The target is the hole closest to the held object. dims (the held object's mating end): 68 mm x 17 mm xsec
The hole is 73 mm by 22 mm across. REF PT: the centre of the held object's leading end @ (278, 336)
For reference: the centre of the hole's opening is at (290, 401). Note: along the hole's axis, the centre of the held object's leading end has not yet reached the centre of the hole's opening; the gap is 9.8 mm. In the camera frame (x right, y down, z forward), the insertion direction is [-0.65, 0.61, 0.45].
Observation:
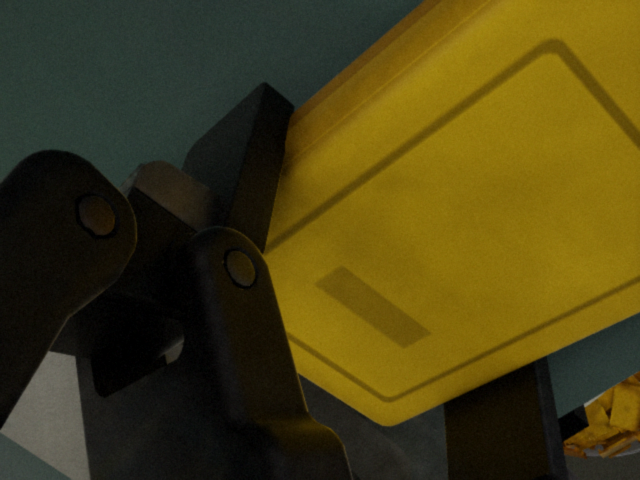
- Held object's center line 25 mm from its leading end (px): (364, 283)
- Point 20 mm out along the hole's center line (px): (351, 352)
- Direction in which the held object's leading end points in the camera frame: [-0.69, 0.48, 0.53]
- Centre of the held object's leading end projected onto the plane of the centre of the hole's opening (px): (250, 361)
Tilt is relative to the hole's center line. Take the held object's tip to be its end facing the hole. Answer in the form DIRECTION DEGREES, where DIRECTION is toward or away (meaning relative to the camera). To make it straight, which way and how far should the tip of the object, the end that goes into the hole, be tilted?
toward 5
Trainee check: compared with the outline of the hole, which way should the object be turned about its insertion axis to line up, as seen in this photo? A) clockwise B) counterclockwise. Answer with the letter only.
A
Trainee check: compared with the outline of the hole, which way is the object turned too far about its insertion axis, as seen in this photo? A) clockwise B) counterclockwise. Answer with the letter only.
B
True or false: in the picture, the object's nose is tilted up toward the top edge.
True
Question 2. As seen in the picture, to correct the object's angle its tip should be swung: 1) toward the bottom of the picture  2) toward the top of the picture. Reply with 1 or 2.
1
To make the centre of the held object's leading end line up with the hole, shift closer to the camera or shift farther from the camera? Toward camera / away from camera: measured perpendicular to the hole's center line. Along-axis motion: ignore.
Farther
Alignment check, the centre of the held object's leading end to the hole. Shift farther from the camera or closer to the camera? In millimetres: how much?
2 mm farther
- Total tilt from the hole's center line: 9°
